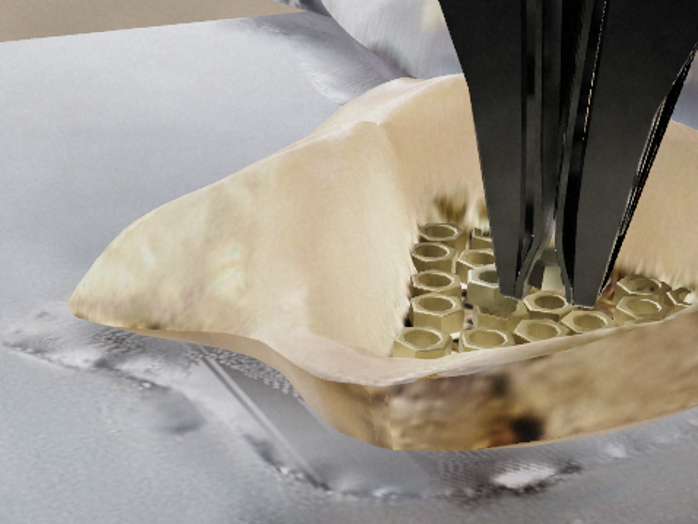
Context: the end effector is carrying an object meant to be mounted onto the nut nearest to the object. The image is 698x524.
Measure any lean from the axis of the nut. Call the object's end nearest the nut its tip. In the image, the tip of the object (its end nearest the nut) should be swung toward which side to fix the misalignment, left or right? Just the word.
right

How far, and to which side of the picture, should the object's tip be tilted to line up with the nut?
3° to the right

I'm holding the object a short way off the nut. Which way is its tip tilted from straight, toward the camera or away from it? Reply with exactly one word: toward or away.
toward

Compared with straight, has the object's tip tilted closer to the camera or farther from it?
Closer to the camera.
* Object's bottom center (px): [547, 280]
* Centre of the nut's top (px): [541, 330]
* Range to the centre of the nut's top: 20.4 cm
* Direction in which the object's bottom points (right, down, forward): [-0.09, 0.83, 0.55]

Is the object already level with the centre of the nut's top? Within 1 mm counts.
No
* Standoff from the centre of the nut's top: 8.2 mm
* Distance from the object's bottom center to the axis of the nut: 0.3 mm
